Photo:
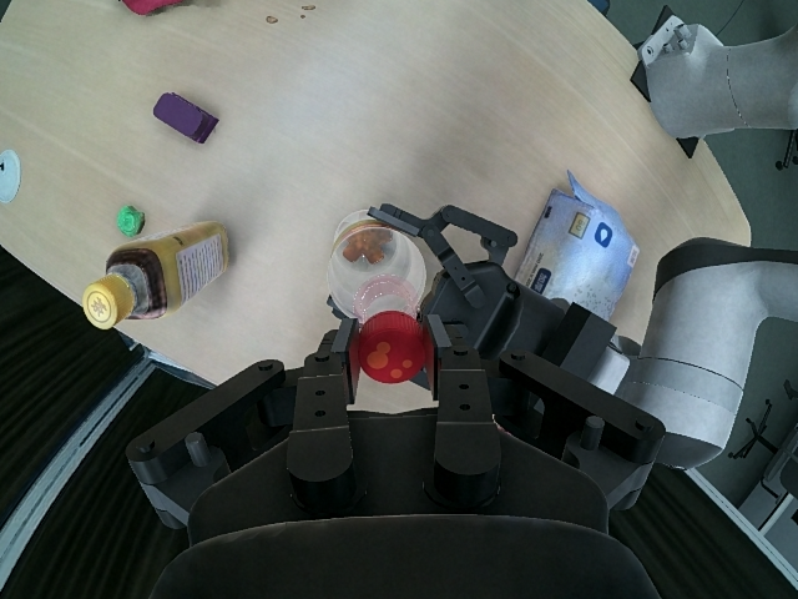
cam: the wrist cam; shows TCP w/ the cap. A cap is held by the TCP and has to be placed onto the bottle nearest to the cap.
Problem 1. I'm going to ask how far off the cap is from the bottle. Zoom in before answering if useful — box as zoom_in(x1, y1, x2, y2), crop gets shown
zoom_in(320, 260, 460, 400)
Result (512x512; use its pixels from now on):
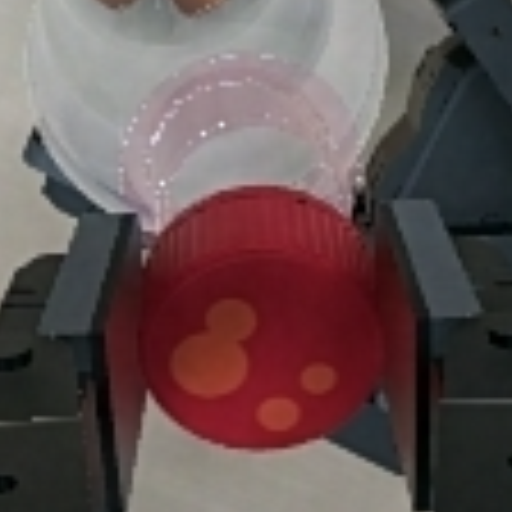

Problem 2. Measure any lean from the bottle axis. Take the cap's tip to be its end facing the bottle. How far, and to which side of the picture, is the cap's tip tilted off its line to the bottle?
7.5° to the right

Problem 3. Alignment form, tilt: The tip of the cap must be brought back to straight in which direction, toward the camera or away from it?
The tip must be brought back 3.4° away from the camera.

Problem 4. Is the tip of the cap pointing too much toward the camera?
Yes

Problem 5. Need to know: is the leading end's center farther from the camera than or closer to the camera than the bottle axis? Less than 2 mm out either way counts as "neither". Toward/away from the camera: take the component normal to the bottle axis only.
farther

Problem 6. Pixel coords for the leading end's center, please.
(259, 289)

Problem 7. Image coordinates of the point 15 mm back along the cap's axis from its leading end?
(263, 354)

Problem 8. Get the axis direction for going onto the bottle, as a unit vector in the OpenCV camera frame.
[-0.16, -0.31, 0.94]

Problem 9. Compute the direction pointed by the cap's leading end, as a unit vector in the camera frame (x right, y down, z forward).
[-0.05, -0.40, 0.91]

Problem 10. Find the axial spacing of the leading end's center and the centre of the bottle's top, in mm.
3 mm

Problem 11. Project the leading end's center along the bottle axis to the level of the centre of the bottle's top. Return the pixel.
(256, 279)

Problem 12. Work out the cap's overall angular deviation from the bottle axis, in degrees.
8.2°
